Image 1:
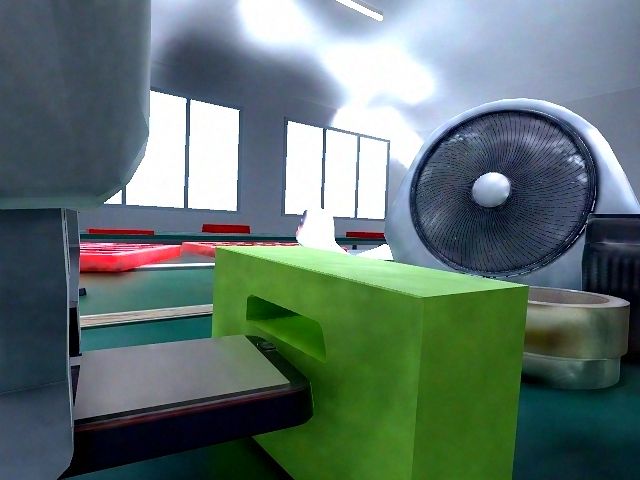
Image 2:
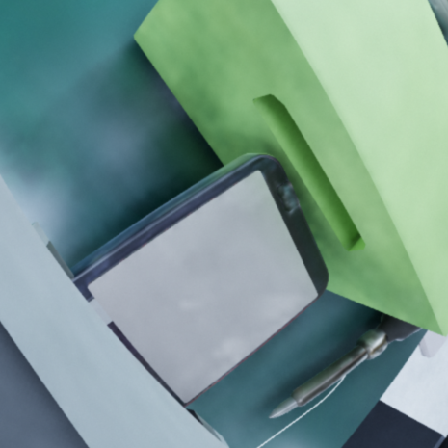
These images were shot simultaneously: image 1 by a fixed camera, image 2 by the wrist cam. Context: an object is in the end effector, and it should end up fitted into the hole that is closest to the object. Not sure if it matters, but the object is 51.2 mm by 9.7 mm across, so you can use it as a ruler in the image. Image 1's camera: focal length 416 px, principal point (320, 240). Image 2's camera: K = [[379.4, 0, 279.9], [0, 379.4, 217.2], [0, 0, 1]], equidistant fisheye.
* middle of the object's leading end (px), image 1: (286, 369)
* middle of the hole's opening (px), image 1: (281, 323)
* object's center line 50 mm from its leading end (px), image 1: (109, 396)
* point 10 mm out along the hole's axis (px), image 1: (255, 326)
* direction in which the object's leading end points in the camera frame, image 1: [0.89, 0.00, 0.46]
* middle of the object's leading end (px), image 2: (302, 222)
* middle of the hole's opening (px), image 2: (317, 183)
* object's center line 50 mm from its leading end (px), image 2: (158, 330)
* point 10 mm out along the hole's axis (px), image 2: (292, 209)
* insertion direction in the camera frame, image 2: [0.66, -0.67, 0.34]
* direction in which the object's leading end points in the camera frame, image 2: [0.74, -0.54, 0.39]
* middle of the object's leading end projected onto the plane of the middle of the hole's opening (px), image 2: (311, 212)
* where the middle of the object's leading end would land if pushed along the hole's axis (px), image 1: (298, 366)

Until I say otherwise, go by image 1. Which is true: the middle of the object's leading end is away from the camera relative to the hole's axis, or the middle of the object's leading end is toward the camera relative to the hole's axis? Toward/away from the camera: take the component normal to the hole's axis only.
toward

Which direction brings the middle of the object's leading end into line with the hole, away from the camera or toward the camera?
away

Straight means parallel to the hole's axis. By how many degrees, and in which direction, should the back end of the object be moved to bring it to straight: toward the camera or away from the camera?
9°, toward the camera

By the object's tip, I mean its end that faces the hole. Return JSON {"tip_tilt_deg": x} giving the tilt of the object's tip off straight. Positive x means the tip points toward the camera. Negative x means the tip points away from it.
{"tip_tilt_deg": 9}

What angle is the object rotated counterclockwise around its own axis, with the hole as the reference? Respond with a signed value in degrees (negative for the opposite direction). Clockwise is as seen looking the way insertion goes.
-1

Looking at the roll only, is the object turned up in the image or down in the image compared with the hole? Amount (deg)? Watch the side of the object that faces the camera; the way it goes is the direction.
down, 1°

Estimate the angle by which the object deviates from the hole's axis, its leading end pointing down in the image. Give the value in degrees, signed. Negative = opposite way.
2

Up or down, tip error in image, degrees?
Down 2°
